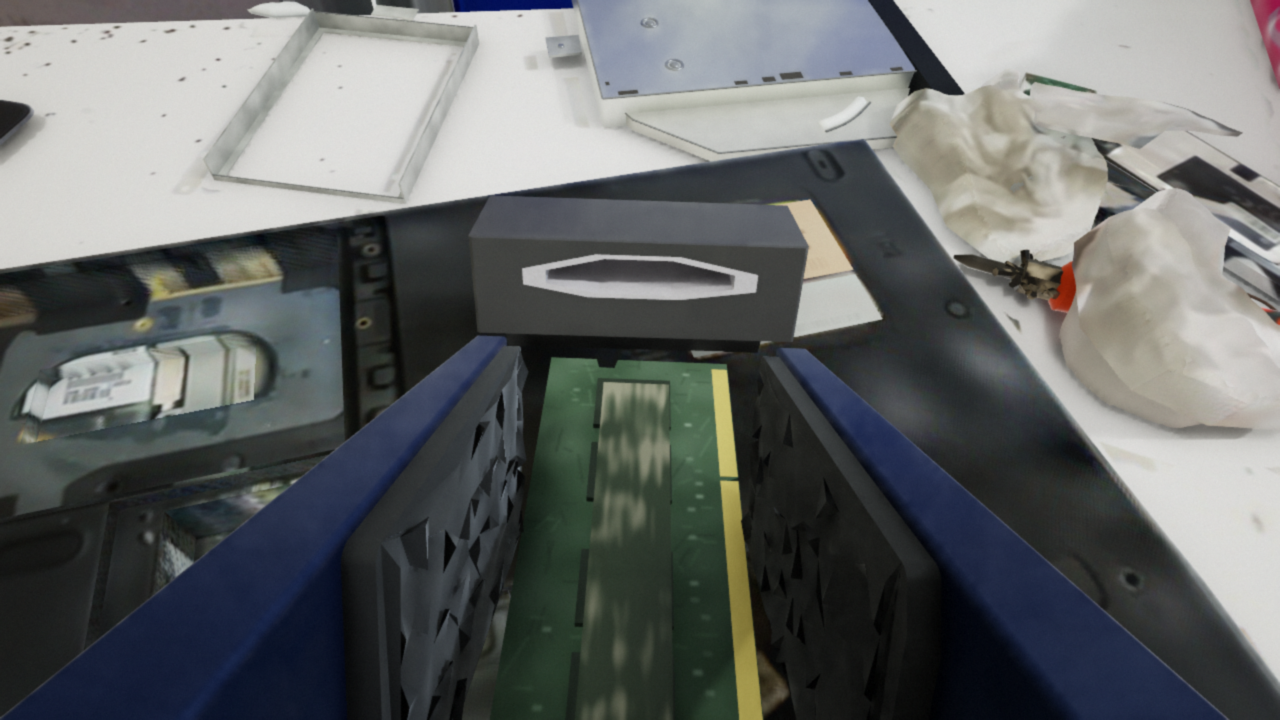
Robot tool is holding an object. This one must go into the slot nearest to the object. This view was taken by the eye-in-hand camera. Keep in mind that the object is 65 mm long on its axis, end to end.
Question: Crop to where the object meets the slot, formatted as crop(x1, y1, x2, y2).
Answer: crop(360, 40, 1040, 720)
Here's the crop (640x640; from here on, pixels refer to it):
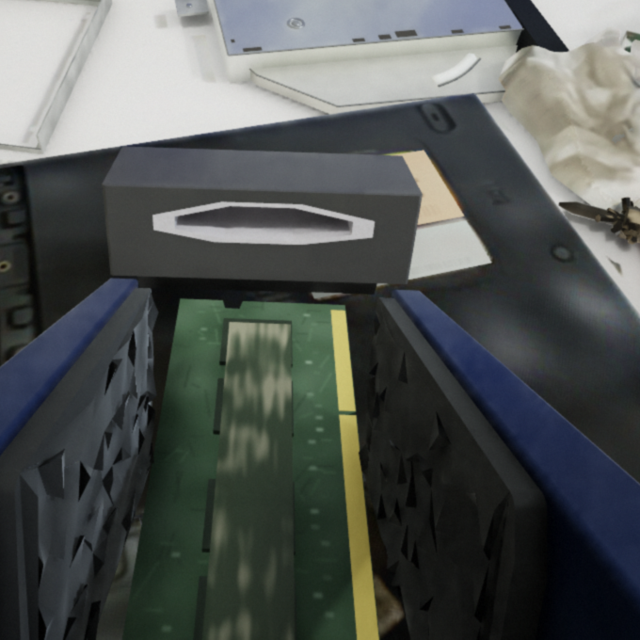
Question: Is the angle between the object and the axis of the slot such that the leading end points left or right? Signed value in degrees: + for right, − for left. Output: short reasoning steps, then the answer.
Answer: Leading end at [262, 304]
50 mm back along its center line: [253, 579]
If it were straight, that would be at [262, 535]
The difference has a component of 9.1 px left
At about 8.54 px/mm, that's 9.1 / 8.54 = 1.1 mm
Its rear end leans asin(1.1 / 50) = 1° that way, so its leading end points right
Answer: 1
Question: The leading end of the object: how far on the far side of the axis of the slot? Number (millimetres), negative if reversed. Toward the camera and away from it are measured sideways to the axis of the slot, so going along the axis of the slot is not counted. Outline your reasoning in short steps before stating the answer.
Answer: Leading end at [262, 304], slot at [263, 223]
Gap along the axis ≈ 12.7 mm
Pushed straight in, it lands at [262, 269]
Its miss has a component of 45.7 px away from the camera
Scale that way ≈ 4.75 px/mm
Offset = 45.7 / 4.75 = 9.6 mm
Answer: 9.6
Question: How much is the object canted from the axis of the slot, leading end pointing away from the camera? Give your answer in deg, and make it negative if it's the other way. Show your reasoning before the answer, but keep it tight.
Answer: If it were straight, the object would be seen about 32° from end-on
It's seen about 42° from end-on
Its rear end leans 42 - 32 = 10° away from the camera, so its leading end points toward the camera
Answer: -10
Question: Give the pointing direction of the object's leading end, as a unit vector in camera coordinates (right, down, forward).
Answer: [0.02, -0.66, 0.75]
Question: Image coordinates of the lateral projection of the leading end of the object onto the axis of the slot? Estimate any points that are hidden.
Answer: [263, 255]
